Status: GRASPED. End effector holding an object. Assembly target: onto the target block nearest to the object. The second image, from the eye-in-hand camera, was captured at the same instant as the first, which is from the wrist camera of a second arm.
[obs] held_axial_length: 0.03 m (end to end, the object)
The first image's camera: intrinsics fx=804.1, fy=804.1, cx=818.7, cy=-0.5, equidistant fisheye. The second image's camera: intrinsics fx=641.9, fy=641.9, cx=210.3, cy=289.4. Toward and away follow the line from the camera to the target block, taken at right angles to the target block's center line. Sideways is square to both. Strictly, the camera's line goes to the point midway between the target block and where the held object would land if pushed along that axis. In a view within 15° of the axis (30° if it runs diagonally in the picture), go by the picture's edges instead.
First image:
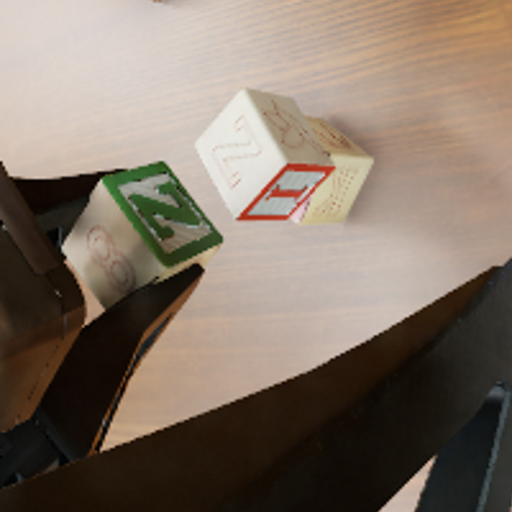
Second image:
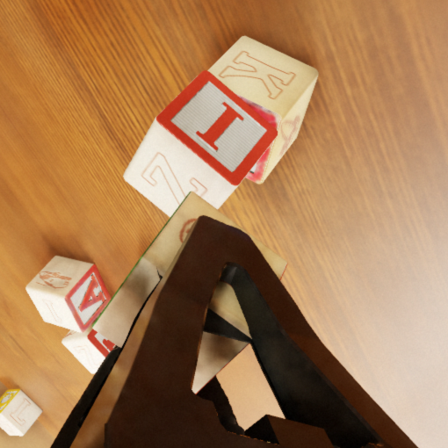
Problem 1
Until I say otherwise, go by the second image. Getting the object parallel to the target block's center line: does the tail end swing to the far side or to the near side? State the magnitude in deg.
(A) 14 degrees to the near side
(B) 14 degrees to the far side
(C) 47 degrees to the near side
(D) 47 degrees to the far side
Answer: B
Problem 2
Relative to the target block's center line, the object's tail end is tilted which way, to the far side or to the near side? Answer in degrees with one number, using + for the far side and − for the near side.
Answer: -14
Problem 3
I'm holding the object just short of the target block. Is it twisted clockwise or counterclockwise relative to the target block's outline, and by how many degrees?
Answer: Counterclockwise, 2 degrees.
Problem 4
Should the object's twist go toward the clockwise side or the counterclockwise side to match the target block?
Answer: clockwise
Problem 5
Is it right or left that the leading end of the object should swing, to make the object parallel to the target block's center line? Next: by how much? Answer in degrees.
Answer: 3 degrees right
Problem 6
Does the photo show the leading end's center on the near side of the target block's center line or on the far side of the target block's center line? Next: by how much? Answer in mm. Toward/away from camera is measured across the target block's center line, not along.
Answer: 13.5 mm to the near side
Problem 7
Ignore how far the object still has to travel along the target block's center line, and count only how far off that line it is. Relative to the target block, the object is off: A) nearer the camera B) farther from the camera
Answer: A
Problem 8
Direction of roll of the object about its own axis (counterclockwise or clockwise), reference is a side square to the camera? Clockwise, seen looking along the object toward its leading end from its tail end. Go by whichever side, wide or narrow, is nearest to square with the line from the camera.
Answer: Clockwise
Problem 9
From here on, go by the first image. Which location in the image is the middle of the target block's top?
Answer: (237, 154)
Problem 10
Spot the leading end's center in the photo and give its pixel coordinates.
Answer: (171, 231)
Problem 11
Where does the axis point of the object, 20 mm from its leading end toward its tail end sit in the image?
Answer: (131, 248)
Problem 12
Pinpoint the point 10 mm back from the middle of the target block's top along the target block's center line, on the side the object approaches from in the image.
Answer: (217, 152)
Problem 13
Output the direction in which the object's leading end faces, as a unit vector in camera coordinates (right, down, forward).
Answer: [-0.13, 0.01, 0.99]
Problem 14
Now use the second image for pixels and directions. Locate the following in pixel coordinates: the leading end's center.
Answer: (212, 259)
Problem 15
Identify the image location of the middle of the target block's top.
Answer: (175, 182)
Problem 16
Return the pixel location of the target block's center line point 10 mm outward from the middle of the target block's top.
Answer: (157, 202)
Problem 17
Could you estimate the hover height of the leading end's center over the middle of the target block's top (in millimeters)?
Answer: 23.4
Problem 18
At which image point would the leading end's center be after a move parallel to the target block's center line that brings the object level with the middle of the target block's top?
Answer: (251, 206)
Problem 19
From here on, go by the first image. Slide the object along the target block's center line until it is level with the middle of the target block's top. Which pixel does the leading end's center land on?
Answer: (220, 230)
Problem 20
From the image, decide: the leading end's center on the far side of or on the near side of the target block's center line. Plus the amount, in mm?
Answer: 8.4 mm to the far side
